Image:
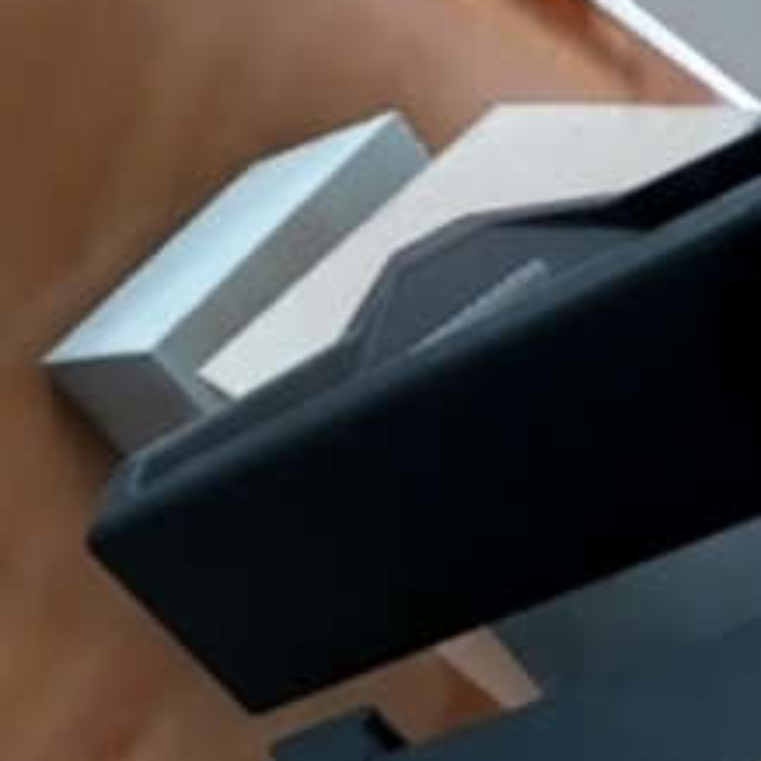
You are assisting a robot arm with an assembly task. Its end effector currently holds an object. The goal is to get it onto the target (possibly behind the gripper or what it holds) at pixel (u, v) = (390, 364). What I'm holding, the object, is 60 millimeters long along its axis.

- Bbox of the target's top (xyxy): [143, 107, 592, 619]
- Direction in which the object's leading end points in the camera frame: [-0.44, -0.23, 0.87]
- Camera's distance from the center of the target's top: 22.4 cm
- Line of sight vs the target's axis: 30°
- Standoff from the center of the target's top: 2.23 cm
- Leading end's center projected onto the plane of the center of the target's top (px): (389, 388)

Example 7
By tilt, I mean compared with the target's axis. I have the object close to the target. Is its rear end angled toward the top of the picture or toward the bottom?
Bottom

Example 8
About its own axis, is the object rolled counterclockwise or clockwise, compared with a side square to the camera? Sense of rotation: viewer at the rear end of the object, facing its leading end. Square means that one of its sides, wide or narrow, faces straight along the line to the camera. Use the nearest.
Clockwise

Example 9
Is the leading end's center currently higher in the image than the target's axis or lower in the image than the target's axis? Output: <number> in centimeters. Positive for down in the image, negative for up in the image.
0.39

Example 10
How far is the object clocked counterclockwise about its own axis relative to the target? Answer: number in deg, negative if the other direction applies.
0

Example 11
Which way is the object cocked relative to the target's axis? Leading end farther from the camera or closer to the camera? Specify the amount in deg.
Farther, 6°

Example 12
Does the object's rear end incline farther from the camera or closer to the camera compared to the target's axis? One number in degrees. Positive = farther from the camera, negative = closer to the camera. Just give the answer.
-6
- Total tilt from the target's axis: 13°
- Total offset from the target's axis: 0.39 cm
